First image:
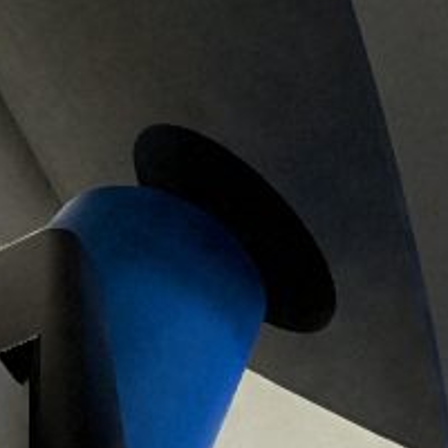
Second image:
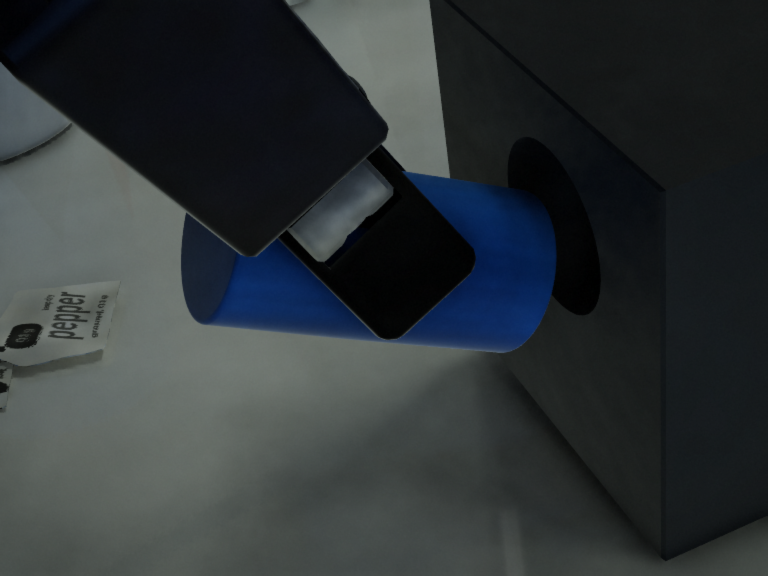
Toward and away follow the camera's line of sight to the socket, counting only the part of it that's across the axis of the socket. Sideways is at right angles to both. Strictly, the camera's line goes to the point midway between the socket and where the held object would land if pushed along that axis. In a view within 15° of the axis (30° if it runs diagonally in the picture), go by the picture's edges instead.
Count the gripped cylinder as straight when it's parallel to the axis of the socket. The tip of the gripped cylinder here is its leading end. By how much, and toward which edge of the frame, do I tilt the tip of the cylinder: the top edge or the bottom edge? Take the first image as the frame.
13.1° toward the bottom edge
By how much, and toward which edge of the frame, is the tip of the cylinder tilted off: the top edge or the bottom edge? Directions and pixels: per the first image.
13.1° toward the top edge
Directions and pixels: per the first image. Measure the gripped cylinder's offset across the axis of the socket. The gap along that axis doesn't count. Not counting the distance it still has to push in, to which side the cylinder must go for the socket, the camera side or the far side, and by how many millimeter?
To the camera side, 5.3 mm.
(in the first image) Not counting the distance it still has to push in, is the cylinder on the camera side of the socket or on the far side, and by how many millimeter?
On the far side, 5.3 mm.
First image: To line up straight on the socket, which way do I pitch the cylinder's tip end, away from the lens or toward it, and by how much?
Toward the lens, 25.2°
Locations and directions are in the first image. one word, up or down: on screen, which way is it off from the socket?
up
